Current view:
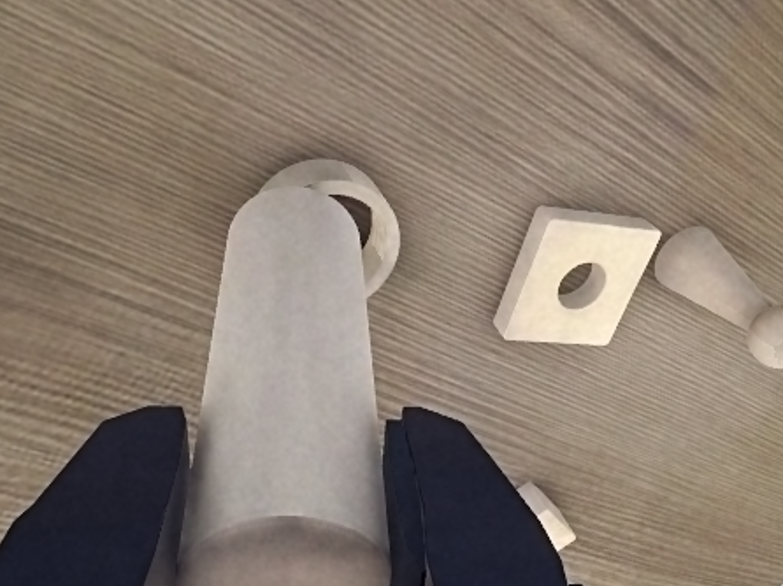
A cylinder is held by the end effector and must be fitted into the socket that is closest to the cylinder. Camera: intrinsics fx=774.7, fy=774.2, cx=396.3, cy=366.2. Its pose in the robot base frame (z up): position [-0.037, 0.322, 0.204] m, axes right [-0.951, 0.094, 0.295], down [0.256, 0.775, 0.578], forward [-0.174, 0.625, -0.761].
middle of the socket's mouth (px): x=330, y=250
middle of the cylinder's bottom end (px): x=294, y=244
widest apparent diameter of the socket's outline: 118 px
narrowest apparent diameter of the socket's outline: 103 px
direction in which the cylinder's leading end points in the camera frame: [-0.08, -0.64, 0.76]
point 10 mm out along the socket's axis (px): x=338, y=268
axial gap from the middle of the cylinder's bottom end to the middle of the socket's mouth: 32.3 mm
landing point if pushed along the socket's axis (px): x=270, y=186
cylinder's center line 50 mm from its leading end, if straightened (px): x=350, y=374
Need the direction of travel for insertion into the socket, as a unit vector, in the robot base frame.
[0.00, 0.00, -1.00]
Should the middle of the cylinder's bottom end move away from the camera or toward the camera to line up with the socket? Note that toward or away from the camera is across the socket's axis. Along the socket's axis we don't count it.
away
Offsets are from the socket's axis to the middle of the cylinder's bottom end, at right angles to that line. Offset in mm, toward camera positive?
24.6 mm
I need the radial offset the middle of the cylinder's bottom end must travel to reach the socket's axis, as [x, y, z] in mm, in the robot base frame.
[-12.4, 22.4, 0.0]
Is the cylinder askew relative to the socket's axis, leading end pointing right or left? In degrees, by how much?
right, 13 degrees
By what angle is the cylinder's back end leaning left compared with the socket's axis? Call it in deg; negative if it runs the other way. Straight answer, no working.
13
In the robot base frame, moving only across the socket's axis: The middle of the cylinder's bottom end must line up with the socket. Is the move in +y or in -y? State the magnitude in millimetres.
+y, 22.4 mm
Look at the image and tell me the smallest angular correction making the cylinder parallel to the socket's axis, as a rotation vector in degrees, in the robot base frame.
[1, -12, 0]
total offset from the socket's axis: 25.6 mm
